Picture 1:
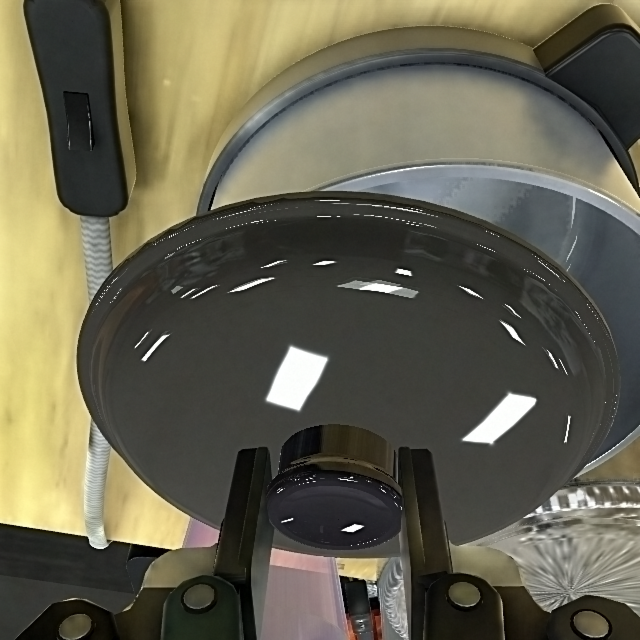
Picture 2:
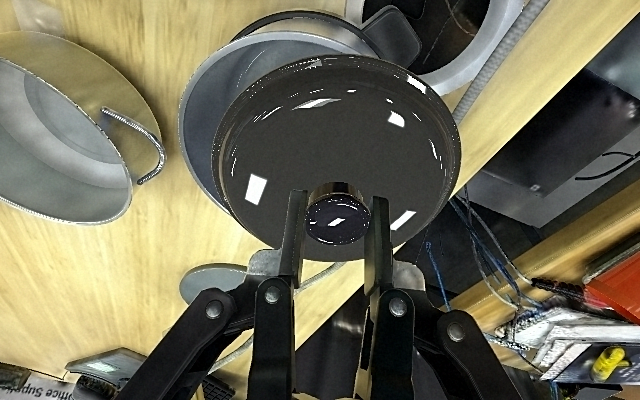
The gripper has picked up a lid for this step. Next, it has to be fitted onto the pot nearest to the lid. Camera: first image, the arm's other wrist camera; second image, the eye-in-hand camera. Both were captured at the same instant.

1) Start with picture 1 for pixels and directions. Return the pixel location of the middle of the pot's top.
(428, 382)

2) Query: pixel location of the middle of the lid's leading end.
(342, 408)

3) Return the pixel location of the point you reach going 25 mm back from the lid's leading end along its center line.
(336, 502)

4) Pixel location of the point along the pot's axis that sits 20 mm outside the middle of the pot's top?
(436, 450)

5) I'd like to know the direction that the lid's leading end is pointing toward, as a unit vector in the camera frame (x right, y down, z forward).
[0.07, -0.71, 0.70]

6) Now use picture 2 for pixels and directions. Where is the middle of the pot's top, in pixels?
(296, 164)

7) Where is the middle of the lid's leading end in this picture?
(334, 184)

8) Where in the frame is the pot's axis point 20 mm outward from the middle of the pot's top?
(290, 188)

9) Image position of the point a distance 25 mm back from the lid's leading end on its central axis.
(336, 219)

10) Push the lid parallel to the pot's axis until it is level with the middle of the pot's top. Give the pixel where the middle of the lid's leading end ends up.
(335, 173)

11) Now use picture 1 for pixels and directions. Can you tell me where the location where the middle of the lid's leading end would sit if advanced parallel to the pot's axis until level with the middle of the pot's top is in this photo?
(341, 375)

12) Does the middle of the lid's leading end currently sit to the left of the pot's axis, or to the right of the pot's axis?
Left

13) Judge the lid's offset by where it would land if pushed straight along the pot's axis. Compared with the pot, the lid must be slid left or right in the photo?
Right

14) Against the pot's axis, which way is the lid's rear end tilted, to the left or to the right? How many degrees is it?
Left, 3.7°

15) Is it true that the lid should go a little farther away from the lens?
Yes

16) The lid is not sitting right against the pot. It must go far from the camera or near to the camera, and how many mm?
Far from the camera, by 4 mm.

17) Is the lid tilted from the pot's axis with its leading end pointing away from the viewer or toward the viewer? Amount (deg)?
0.0°

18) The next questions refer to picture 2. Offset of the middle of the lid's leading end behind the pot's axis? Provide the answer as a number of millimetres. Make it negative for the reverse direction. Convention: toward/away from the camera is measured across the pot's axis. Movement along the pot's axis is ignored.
+2

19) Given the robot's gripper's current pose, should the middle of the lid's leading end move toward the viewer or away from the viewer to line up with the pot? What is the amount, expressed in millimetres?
Toward, 2 mm
